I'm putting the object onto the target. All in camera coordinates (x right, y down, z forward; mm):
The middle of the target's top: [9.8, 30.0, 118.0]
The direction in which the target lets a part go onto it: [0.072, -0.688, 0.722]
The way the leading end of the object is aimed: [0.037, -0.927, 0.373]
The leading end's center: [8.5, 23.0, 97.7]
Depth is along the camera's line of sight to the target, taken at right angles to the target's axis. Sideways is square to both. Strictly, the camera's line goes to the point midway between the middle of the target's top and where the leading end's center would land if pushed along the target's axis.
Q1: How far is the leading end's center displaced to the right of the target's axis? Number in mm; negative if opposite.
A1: 0.3

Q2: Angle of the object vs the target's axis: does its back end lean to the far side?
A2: yes

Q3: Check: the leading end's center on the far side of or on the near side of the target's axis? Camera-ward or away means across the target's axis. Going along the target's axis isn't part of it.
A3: near side

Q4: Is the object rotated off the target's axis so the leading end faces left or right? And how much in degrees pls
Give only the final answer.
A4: 0.4° left
